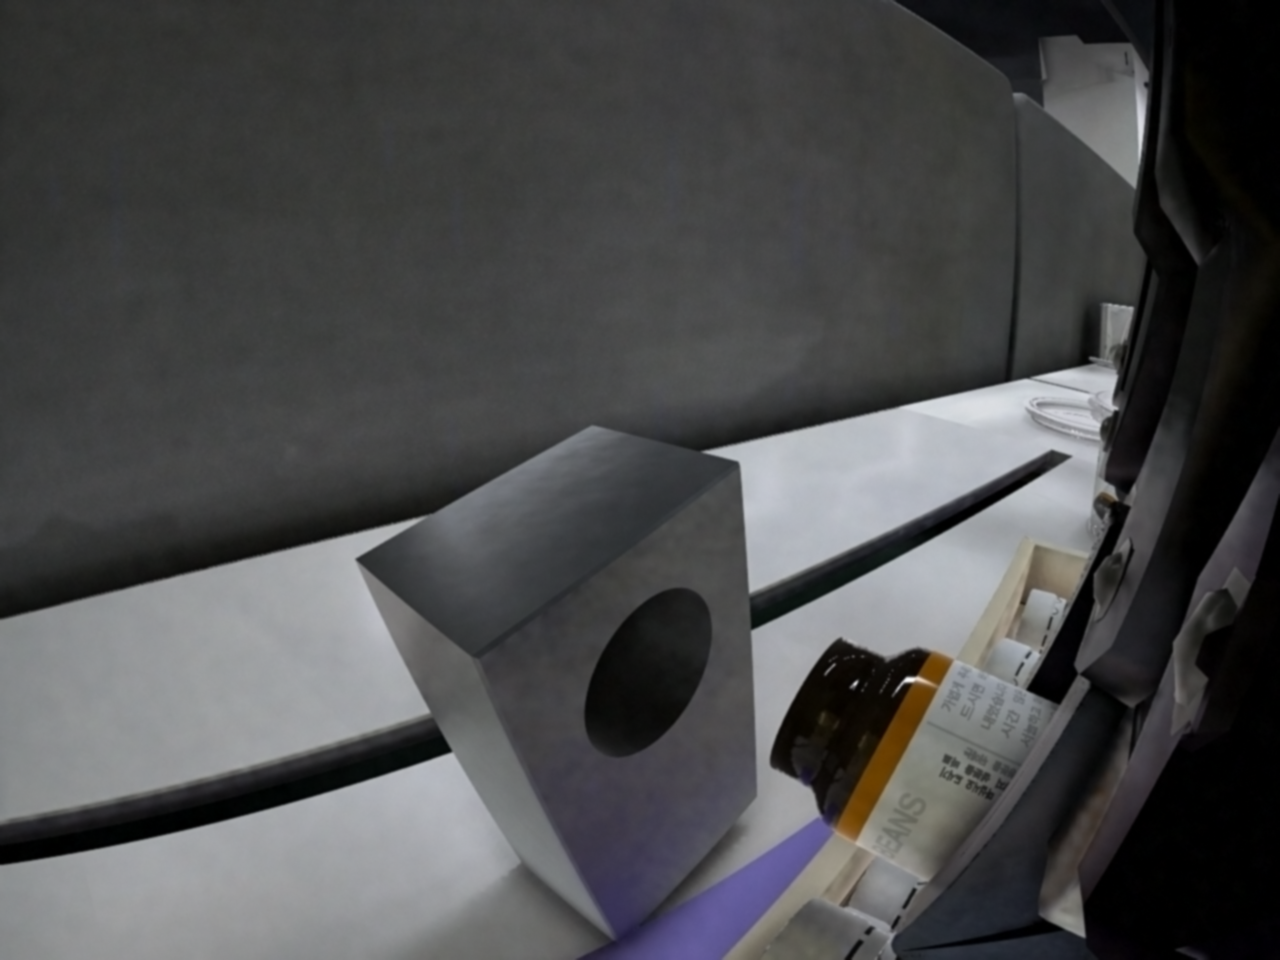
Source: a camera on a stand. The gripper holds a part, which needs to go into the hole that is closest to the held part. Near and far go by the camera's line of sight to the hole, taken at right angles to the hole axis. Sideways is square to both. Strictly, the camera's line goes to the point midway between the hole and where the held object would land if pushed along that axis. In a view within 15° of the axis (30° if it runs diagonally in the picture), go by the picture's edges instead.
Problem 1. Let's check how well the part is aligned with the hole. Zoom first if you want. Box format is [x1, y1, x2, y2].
[470, 290, 1140, 960]
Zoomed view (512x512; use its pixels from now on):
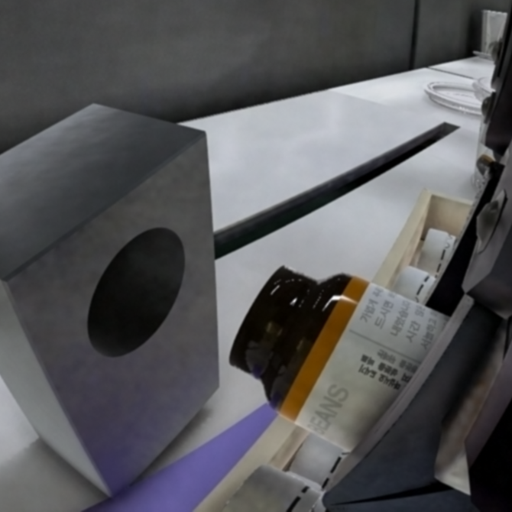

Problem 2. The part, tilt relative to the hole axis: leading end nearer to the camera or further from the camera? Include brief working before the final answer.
If it were straight, the part would be seen about 72° from end-on
It's seen about 78° from end-on
Its back end leans 78 - 72 = 6° further from the camera, so its leading end points nearer to the camera
=> nearer
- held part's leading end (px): [260, 316]
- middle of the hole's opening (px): [140, 294]
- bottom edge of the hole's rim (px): [106, 356]
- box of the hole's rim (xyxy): [87, 227, 184, 357]
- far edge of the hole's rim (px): [171, 308]
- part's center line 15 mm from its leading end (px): [343, 357]
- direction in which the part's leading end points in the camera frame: [-0.75, -0.32, 0.58]
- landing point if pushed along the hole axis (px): [149, 264]
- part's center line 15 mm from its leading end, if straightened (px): [345, 352]
